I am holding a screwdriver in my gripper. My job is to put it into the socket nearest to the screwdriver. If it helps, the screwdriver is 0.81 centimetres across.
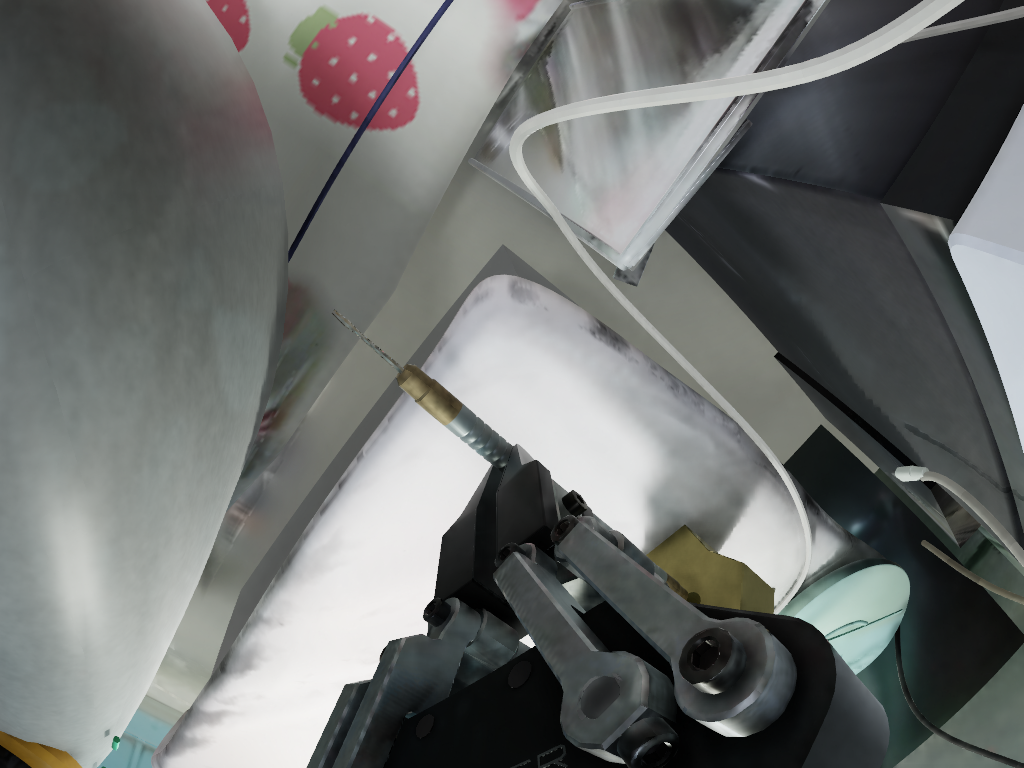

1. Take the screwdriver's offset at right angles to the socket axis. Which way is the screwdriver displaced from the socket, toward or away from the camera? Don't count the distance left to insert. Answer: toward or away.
away

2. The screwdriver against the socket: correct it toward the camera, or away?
toward the camera

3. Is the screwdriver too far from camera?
Yes

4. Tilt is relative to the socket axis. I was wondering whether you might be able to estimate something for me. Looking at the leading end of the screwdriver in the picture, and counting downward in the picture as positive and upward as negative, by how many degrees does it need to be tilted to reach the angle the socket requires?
-1.9°

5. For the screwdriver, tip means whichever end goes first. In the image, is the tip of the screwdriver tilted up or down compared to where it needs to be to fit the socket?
down
